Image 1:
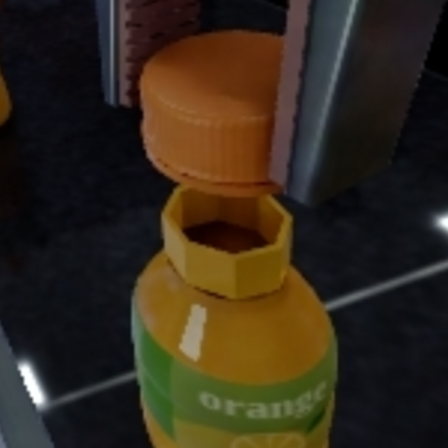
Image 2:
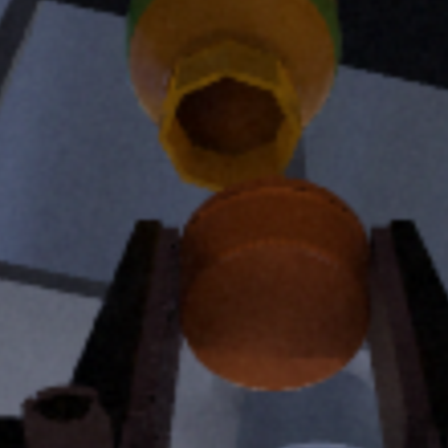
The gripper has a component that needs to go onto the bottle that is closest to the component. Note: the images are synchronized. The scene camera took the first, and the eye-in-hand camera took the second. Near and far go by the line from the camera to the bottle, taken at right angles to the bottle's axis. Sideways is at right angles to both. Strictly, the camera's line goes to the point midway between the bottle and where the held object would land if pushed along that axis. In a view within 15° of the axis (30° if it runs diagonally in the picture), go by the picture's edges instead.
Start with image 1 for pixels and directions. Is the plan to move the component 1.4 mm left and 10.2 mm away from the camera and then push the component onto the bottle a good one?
No. Tilt the component's back end 2 degrees right and 3 degrees away from the camera, pivoting on its leading end. Then make that move, and slide it straight on.
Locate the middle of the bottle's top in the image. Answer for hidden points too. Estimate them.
(224, 215)
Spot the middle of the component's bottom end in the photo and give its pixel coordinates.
(231, 138)
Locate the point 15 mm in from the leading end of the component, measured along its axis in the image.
(226, 80)
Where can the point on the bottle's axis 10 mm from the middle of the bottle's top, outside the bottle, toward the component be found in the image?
(223, 184)
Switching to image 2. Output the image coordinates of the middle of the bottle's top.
(229, 134)
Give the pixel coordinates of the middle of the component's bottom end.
(273, 258)
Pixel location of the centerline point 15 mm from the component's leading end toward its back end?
(275, 314)
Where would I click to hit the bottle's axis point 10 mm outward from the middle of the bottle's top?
(229, 159)
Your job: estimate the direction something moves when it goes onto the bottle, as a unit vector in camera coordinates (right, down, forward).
[0.00, -0.52, 0.85]
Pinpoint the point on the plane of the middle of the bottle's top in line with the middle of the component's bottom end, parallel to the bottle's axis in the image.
(270, 167)
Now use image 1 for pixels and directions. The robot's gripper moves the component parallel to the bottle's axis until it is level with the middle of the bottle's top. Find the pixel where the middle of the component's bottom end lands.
(231, 248)
